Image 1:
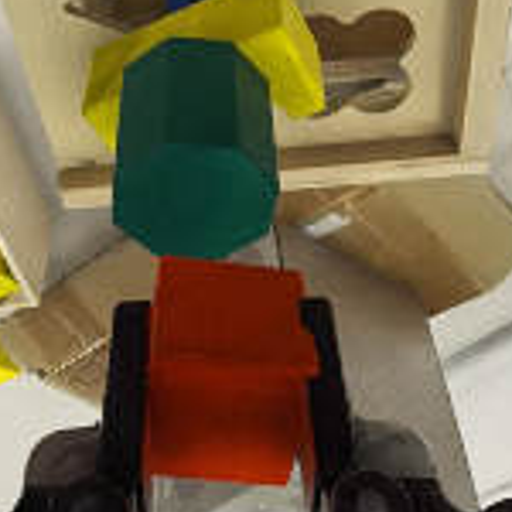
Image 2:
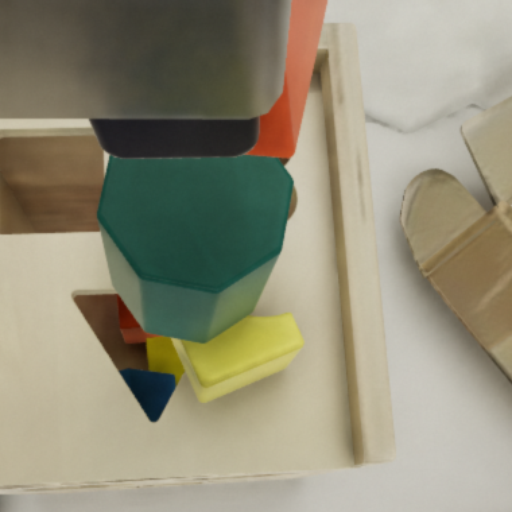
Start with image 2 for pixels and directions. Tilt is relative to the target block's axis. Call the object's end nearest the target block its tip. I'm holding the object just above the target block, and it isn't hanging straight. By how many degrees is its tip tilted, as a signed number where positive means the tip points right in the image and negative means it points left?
14°
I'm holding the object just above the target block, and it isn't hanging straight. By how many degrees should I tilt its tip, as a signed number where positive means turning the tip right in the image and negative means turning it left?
-14°
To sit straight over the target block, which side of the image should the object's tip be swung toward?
Left
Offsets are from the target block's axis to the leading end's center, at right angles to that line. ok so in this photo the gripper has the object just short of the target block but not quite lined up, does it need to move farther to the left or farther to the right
farther to the left
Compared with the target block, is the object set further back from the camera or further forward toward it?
Further back
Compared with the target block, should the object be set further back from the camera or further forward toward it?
Further forward
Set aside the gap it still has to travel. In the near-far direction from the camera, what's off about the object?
It's too far from the camera.
